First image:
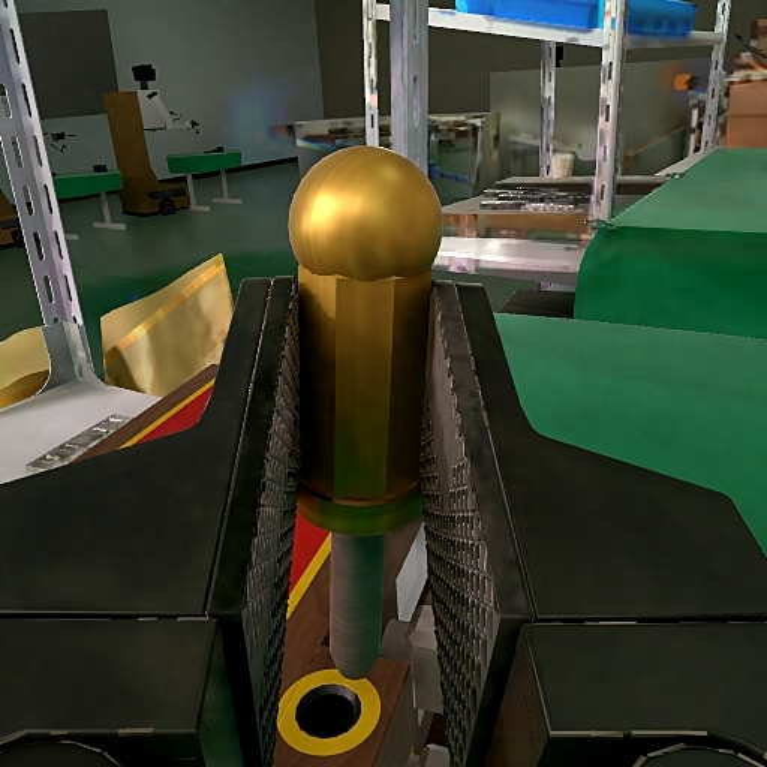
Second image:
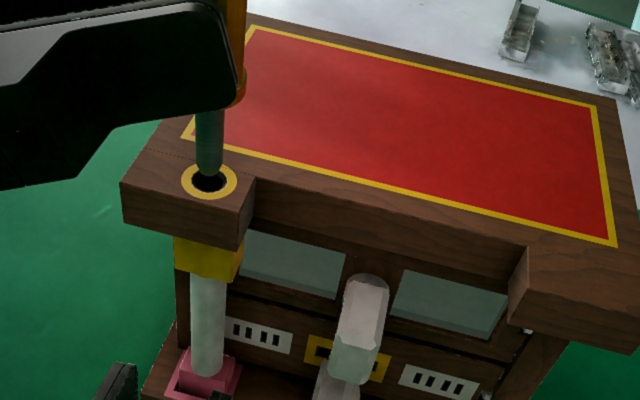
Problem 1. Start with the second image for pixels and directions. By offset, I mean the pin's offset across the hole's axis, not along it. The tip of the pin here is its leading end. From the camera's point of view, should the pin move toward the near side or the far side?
Toward the far side.
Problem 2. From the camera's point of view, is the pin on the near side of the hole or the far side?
The near side.
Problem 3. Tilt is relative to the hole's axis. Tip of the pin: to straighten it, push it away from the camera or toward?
Toward
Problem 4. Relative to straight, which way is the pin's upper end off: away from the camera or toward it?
Its upper end is off toward the camera.
